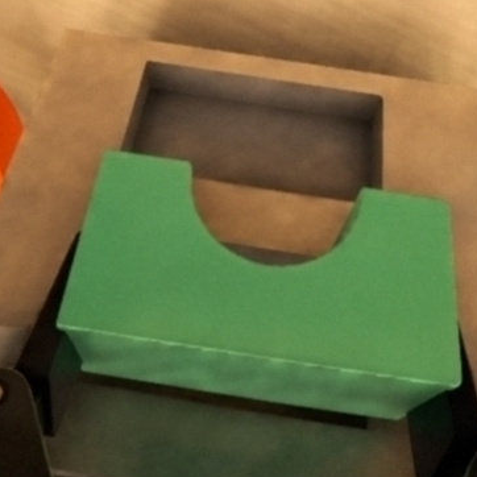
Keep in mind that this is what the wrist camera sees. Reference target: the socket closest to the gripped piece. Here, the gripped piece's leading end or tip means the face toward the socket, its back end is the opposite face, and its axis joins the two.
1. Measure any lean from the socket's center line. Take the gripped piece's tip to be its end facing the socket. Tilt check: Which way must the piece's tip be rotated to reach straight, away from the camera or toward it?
The tip must be rotated 2° toward the camera.

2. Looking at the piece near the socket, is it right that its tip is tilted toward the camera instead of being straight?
No

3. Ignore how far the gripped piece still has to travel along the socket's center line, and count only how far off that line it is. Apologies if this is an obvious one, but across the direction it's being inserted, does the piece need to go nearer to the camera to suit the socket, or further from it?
nearer

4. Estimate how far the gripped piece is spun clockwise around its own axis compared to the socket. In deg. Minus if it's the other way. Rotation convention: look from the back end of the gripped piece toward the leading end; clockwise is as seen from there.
-1

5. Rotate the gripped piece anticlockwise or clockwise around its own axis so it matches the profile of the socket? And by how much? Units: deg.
Clockwise, 1 degree

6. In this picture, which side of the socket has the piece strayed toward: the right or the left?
It has strayed toward the right.

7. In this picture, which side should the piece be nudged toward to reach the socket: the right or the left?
It should be nudged toward the left.

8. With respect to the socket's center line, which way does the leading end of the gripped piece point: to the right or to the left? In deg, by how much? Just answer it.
0 degrees
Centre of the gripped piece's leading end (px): (249, 314)
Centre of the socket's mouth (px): (228, 318)
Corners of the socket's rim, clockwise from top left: (98, 221), (382, 267), (381, 433), (52, 377)
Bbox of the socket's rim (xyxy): [52, 221, 382, 433]
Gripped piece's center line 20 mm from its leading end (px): (257, 287)
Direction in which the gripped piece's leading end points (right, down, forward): [-0.06, 0.55, 0.83]
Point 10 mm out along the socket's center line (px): (230, 305)
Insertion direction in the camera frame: [-0.06, 0.58, 0.82]
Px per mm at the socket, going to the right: 4.0
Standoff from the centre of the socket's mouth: 1.8 mm
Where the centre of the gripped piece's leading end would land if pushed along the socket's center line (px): (249, 317)
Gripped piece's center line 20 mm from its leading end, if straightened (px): (257, 285)
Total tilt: 2 degrees
